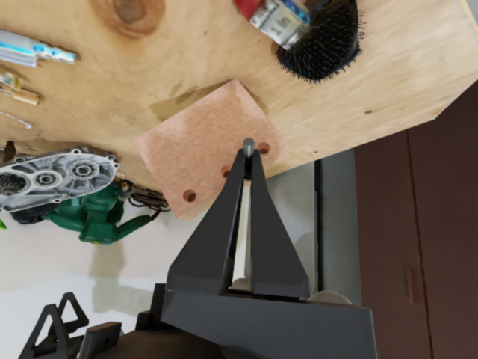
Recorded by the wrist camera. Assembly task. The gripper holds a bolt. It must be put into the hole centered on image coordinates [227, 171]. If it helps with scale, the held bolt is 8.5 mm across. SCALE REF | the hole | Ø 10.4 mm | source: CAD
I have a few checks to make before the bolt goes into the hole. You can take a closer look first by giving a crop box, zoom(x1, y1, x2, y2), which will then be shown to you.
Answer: zoom(220, 130, 330, 240)
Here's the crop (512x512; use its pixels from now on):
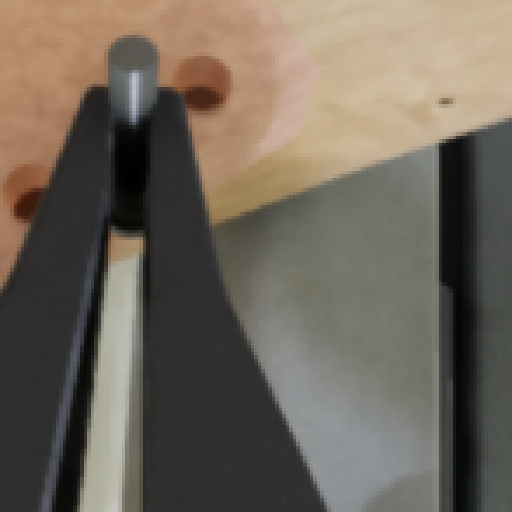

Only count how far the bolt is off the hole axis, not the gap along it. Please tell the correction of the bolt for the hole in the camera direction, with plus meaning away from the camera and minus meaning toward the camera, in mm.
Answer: +15.3 mm

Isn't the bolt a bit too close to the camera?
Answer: Yes

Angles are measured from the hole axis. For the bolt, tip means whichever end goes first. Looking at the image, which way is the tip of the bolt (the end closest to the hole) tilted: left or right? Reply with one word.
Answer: left

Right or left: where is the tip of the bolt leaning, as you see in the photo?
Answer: left

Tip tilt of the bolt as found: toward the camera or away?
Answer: As found, the tip is tilted 10° toward the camera.

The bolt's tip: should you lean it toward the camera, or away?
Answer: away
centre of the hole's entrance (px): (31, 192)
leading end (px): (131, 217)
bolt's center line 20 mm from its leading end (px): (132, 148)
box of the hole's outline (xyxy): [1, 163, 62, 222]
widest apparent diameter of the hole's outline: 61 px
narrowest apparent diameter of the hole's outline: 58 px
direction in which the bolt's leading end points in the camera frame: [0.03, 0.44, 0.90]
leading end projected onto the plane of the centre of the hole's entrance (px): (135, 255)
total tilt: 11 degrees
